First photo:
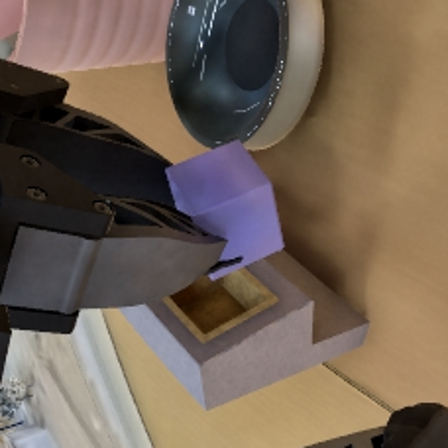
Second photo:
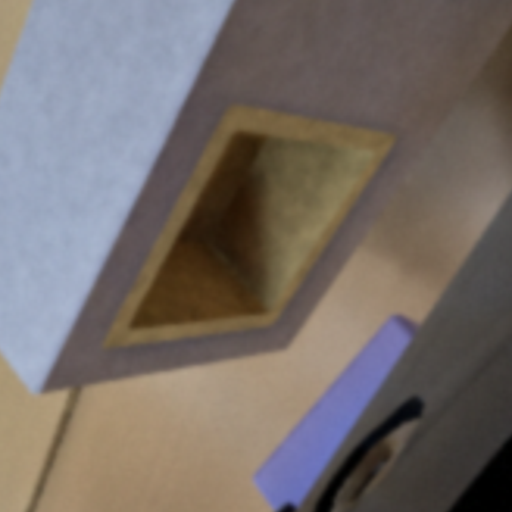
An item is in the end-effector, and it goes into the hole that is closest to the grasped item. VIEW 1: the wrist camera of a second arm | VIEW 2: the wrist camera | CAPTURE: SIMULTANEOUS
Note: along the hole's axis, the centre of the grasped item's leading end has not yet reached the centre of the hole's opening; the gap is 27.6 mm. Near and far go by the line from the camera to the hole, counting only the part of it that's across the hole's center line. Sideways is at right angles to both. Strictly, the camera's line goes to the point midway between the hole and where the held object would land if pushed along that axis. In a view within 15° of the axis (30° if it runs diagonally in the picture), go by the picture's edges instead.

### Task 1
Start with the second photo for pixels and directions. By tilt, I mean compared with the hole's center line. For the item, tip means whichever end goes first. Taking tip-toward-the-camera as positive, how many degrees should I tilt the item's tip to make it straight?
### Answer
11 degrees
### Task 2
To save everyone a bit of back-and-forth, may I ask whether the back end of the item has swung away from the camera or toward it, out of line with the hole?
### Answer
Toward
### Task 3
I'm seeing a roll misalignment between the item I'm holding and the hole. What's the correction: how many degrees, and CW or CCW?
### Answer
13° CCW
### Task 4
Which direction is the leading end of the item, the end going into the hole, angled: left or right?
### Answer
right
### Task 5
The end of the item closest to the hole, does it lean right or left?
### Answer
It leans right.
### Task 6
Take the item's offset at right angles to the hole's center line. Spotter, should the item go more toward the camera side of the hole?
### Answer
Yes
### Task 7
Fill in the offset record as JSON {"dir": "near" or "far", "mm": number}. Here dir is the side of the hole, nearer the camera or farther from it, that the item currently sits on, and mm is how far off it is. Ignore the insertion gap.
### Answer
{"dir": "far", "mm": 8.1}
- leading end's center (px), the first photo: (232, 240)
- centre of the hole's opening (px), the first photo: (212, 292)
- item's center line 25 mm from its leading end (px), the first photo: (218, 183)
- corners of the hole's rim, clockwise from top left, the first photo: (158, 285), (221, 254), (269, 299), (204, 335)
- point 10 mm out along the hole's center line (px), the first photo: (211, 272)
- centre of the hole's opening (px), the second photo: (255, 237)
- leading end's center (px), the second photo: (374, 409)
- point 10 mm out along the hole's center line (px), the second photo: (300, 287)
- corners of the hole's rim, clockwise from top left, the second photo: (234, 129), (376, 151), (270, 313), (125, 330)
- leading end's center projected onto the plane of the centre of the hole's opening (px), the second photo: (255, 276)
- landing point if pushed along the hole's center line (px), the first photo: (234, 297)
